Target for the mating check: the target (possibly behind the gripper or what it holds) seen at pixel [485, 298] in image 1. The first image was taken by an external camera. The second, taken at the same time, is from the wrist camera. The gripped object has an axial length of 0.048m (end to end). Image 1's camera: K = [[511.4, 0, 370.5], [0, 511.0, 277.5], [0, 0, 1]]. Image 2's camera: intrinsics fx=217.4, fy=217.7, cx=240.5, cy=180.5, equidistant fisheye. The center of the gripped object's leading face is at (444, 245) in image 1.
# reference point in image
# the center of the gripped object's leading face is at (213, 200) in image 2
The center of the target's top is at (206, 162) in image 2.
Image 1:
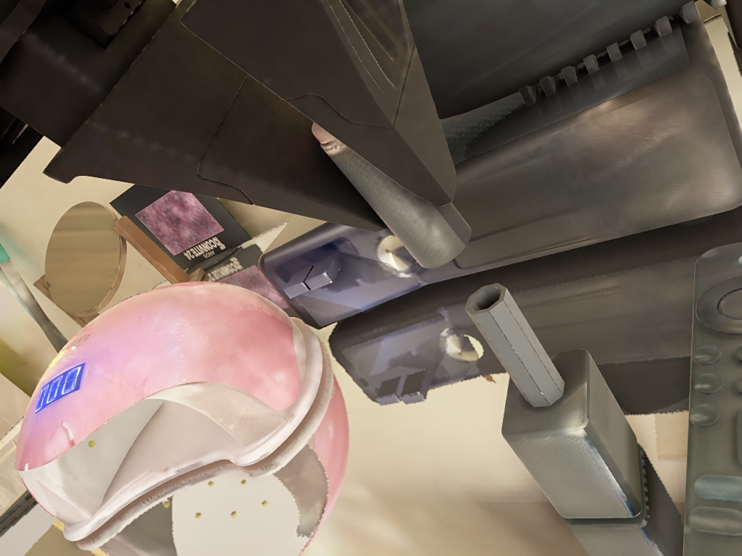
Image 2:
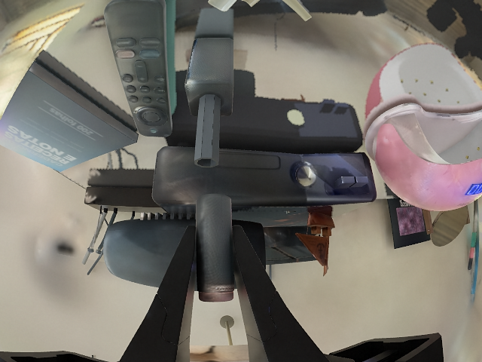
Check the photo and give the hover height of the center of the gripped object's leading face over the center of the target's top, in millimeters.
18
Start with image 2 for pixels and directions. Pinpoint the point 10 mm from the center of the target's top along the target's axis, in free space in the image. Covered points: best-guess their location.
(205, 181)
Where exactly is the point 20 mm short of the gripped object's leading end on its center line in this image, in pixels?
(214, 241)
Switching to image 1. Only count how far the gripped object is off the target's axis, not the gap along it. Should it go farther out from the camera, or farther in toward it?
Farther in toward the camera, 5 mm.
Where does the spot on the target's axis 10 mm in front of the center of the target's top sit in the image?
(468, 272)
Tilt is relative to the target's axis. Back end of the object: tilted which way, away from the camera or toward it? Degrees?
Toward the camera, 5.9°
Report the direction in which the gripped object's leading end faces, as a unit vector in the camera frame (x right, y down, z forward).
[0.61, 0.65, 0.46]
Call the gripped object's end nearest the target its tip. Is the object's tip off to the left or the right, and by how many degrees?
The right, 4.8°
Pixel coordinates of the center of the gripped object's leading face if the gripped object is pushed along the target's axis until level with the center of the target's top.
(475, 293)
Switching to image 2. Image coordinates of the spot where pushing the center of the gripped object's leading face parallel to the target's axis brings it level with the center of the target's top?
(214, 165)
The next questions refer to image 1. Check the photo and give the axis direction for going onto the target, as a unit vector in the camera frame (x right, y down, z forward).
[0.55, 0.74, 0.39]
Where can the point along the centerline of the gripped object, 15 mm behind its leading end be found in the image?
(413, 206)
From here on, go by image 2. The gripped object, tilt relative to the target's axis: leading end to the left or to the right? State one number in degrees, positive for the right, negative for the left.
-0.9
